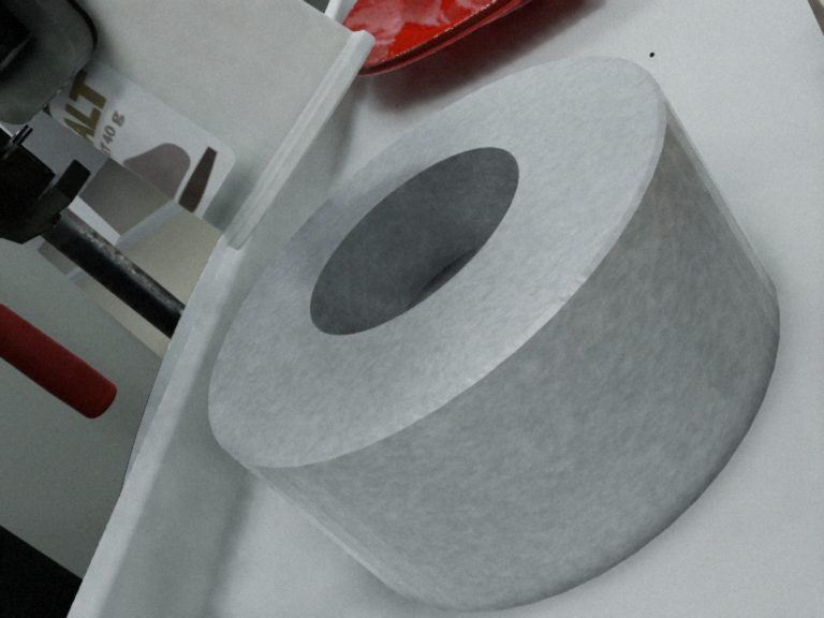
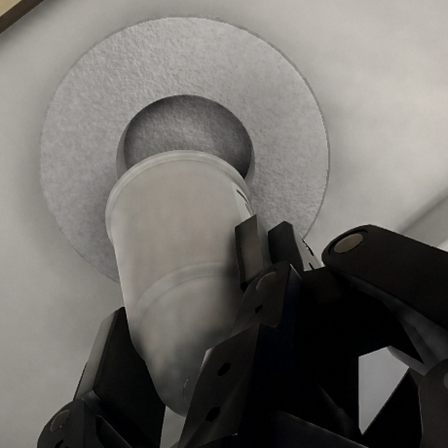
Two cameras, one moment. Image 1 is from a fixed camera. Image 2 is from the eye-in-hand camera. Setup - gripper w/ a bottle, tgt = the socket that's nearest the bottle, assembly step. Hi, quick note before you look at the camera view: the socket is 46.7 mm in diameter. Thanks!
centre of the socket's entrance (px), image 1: [409, 236]
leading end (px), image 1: [306, 146]
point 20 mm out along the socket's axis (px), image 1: [338, 154]
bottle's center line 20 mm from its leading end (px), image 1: [208, 80]
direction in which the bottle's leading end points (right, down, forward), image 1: [0.82, 0.52, 0.24]
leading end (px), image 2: [179, 213]
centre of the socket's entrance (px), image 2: [185, 163]
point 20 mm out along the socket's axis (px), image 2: [183, 177]
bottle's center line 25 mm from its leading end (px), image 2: [190, 262]
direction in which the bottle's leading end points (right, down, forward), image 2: [-0.20, -0.50, 0.84]
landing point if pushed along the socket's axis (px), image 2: [182, 194]
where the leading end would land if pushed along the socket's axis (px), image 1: [381, 232]

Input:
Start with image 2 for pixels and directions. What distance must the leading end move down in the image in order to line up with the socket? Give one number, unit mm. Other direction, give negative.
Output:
-10.8

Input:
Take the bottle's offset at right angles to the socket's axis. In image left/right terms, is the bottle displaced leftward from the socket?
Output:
Yes

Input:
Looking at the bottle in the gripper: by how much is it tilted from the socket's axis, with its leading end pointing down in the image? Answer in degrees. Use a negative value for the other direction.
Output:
-17

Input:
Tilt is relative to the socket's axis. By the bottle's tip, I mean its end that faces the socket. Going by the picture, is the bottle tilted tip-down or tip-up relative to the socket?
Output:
tip-up

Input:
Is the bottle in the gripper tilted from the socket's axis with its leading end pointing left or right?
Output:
left
